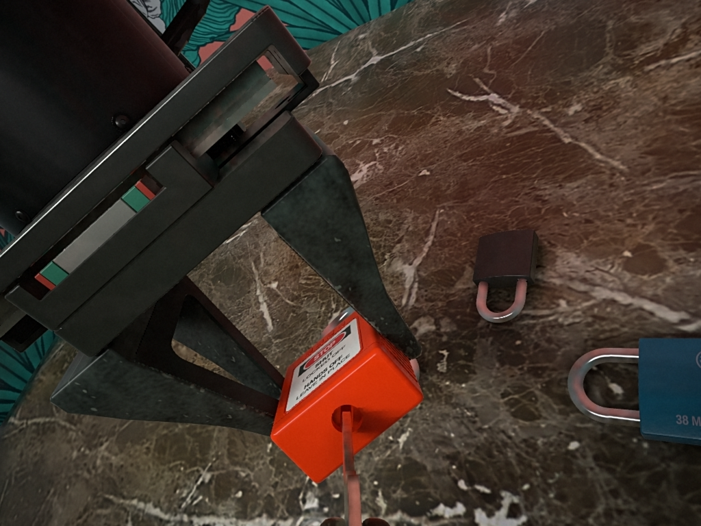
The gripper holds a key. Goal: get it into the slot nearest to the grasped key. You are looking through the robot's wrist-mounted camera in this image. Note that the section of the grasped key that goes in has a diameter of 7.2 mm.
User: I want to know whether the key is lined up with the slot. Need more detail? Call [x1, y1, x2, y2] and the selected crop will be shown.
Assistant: [270, 380, 390, 500]
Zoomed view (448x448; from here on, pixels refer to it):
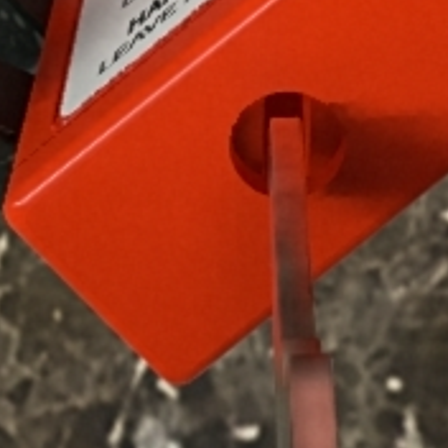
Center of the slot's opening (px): [287, 145]
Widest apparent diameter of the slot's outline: 116 px
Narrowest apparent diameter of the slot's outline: 108 px
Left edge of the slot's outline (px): [228, 148]
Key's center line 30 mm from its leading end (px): [299, 437]
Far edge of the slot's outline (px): [289, 199]
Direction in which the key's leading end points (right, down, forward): [-0.04, -0.22, 0.97]
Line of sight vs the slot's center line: 29°

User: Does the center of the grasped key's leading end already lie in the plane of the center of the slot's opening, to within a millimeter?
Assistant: Yes
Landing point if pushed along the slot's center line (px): [284, 141]

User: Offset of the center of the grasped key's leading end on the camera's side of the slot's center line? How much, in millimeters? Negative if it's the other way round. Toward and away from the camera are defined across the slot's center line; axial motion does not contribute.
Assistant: 0

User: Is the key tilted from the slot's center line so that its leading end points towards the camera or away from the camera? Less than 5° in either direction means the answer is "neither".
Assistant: neither

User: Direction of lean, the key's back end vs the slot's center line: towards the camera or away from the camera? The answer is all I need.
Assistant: Away
